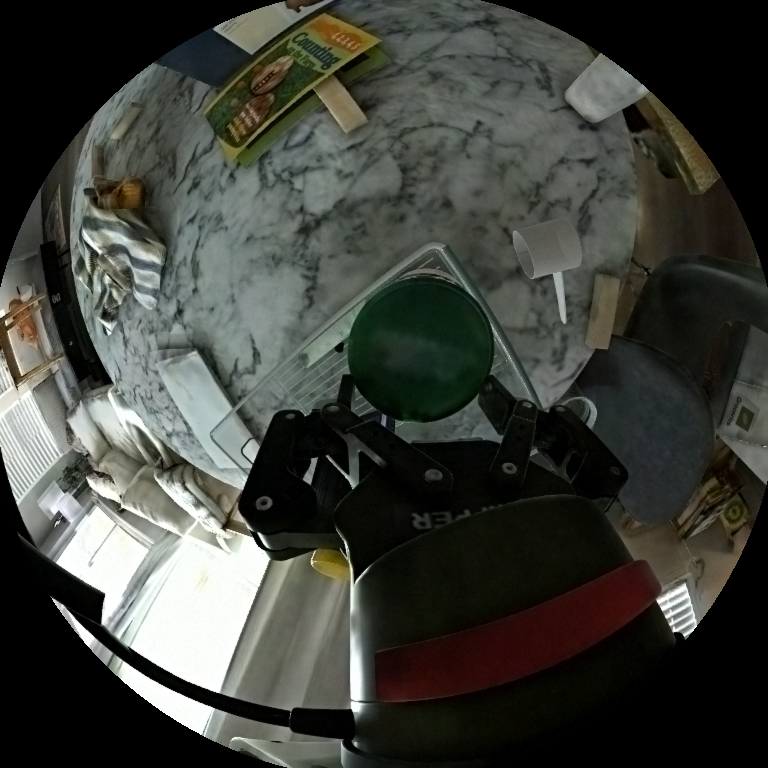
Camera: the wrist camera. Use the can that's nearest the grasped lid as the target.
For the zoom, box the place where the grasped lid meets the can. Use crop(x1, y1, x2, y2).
crop(300, 200, 570, 470)
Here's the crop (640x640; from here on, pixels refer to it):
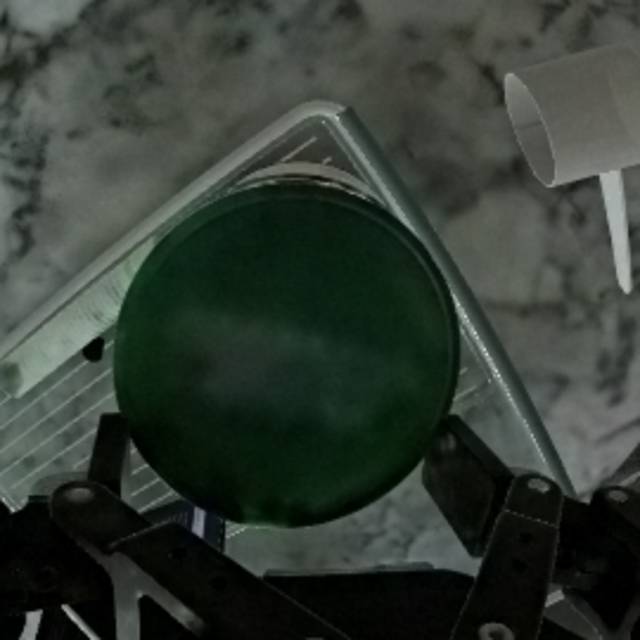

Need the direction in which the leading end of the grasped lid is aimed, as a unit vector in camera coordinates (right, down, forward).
[-0.05, -0.37, 0.93]

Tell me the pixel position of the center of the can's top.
[295, 311]

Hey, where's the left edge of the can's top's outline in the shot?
[159, 296]

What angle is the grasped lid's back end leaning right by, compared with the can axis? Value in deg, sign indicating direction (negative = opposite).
12

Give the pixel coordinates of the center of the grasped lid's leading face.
[290, 362]

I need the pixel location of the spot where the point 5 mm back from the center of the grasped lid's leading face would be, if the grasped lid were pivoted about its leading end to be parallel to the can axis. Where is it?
[289, 370]

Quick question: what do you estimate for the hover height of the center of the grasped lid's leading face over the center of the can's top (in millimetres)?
45

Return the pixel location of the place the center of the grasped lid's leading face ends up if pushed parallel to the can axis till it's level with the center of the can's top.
[297, 306]

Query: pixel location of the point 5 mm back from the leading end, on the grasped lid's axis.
[294, 367]

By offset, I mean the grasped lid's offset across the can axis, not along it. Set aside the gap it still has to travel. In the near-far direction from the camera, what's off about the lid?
It's too near the camera.

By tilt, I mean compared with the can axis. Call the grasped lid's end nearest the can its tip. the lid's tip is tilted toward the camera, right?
no

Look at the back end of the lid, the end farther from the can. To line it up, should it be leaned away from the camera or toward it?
Away

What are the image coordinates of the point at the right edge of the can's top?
[432, 330]
